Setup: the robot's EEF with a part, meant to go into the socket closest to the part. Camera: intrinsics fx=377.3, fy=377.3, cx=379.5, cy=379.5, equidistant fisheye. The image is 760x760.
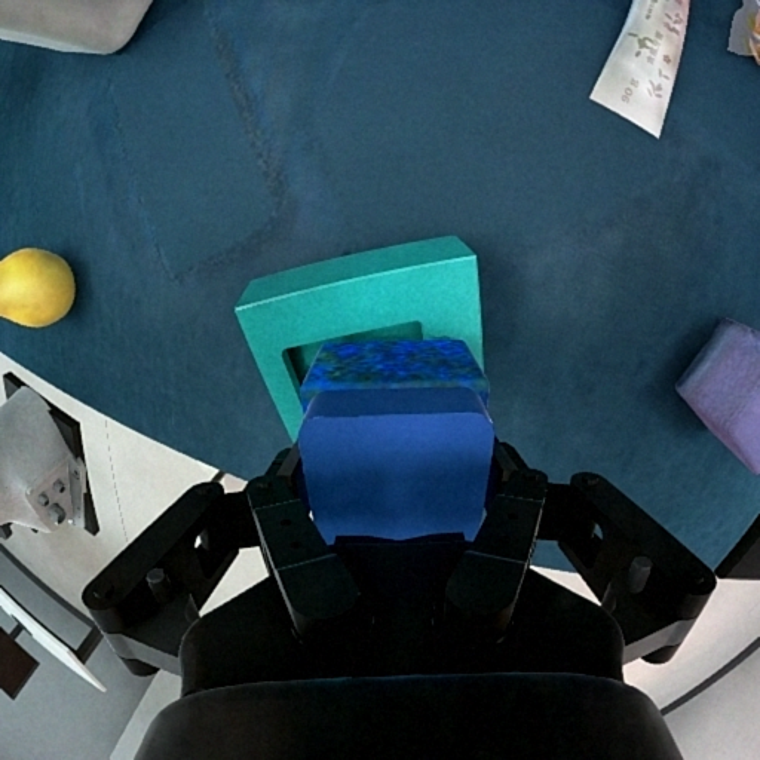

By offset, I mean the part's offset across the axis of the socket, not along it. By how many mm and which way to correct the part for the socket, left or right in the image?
13 mm left
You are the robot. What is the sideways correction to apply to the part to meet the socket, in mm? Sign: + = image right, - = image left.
-13 mm
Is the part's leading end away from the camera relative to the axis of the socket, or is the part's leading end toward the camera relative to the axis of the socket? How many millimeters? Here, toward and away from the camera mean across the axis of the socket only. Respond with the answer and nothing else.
away, 2 mm
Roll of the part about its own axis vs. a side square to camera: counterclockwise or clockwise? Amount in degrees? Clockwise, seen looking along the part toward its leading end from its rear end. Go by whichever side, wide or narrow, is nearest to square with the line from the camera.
clockwise, 1°
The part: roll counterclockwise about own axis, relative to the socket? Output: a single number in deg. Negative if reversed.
-9
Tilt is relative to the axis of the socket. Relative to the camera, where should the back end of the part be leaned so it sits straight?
Away from the camera
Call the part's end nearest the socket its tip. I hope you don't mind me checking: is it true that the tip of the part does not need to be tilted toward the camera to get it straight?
No
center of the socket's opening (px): (365, 392)
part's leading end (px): (394, 407)
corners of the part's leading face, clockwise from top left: (319, 343), (467, 339), (458, 460), (332, 463)
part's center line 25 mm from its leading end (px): (395, 435)
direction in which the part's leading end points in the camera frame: [0.02, -0.41, 0.91]
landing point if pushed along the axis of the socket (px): (392, 392)
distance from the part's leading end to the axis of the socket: 13 mm
